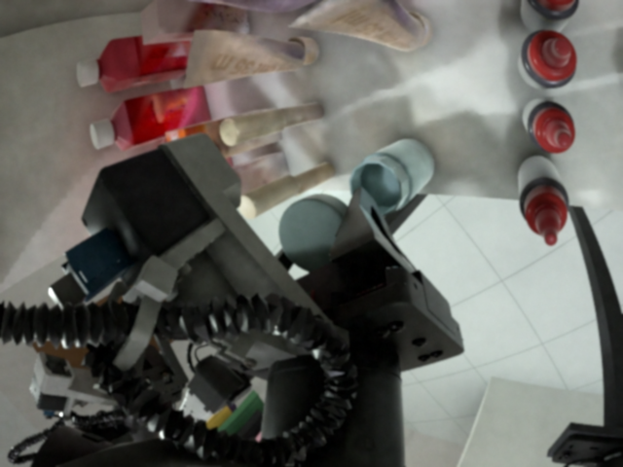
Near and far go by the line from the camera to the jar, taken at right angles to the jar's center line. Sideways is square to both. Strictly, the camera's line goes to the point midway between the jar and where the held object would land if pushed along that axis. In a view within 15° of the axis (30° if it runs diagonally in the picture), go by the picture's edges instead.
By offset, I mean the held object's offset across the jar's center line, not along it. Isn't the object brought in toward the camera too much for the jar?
No
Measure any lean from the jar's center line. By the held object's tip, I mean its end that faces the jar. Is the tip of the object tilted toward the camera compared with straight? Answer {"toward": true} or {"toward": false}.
{"toward": false}
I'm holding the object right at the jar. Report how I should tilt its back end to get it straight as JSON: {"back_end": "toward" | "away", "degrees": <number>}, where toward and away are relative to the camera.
{"back_end": "away", "degrees": 16}
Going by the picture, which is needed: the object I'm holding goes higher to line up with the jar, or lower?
higher
